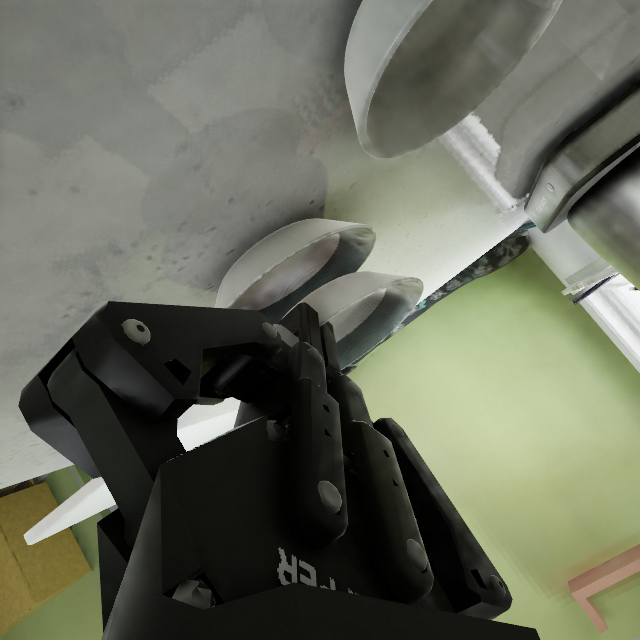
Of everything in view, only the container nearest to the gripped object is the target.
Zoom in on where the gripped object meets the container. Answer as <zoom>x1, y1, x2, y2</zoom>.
<zoom>90, 150, 370, 430</zoom>
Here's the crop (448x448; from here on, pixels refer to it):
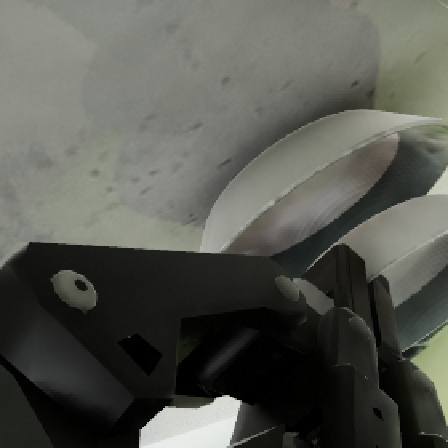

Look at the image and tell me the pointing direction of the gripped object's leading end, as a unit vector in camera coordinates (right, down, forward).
[-0.55, -0.78, 0.30]

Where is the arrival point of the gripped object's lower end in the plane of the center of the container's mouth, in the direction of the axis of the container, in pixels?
(344, 225)

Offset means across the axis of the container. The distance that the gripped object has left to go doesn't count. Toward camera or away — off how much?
6.1 mm away from the camera.

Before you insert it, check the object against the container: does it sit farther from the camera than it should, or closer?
Farther

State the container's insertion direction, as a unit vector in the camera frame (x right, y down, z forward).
[-0.57, -0.80, 0.21]

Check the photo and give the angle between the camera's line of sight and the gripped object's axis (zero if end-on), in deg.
71°

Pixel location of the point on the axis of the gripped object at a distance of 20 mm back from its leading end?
(406, 311)

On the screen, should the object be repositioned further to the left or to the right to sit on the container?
It should be repositioned further to the left.

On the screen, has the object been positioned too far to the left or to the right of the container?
It has been positioned too far to the right.

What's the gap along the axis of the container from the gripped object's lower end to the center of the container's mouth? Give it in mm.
11.8 mm

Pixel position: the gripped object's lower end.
(367, 257)

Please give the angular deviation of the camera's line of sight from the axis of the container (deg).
74°

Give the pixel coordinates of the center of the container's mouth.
(331, 227)

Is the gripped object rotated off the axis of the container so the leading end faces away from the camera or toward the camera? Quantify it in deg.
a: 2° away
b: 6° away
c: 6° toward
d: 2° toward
b

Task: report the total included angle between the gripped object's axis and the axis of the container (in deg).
6°
